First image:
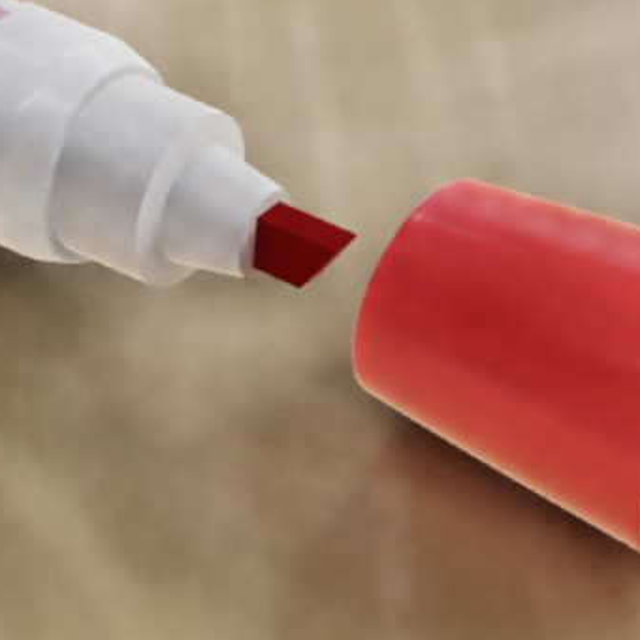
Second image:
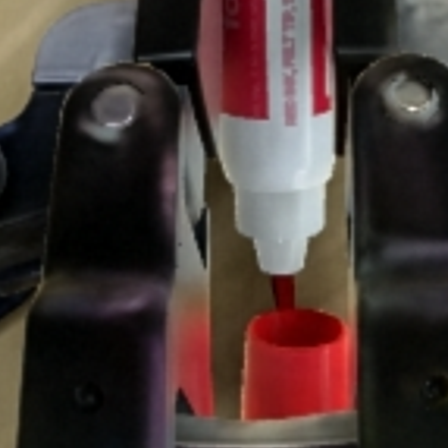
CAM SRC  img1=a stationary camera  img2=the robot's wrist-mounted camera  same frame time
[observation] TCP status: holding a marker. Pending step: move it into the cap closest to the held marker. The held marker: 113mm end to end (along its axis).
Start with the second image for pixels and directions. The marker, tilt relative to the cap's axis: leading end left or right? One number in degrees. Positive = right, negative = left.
1

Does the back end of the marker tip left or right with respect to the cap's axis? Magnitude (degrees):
Left, 1°

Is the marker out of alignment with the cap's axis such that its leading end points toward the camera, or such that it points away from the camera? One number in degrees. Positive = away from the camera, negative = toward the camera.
1

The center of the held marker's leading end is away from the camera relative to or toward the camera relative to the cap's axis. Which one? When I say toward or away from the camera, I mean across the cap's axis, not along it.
Toward

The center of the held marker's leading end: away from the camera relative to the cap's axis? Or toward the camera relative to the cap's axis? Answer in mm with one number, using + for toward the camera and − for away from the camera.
2.0

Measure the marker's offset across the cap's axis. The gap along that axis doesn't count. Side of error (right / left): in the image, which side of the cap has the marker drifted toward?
Left

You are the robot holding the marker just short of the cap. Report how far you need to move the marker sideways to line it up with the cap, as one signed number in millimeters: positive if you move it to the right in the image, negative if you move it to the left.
+1.9 mm
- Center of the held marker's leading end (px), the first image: [345, 258]
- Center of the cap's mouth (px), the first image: [419, 287]
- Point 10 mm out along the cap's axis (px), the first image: [299, 234]
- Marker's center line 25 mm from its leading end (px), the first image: [60, 134]
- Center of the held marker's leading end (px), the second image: [284, 307]
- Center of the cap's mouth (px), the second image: [297, 328]
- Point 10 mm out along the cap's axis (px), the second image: [296, 269]
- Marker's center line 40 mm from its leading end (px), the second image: [276, 43]
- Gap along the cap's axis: 4.6 mm
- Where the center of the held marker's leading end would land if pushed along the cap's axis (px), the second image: [284, 334]
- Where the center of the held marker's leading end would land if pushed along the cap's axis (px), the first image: [402, 283]

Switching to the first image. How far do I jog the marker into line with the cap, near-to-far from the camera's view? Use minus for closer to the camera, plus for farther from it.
+2.8 mm

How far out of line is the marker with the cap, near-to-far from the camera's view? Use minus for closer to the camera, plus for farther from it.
-2.8 mm
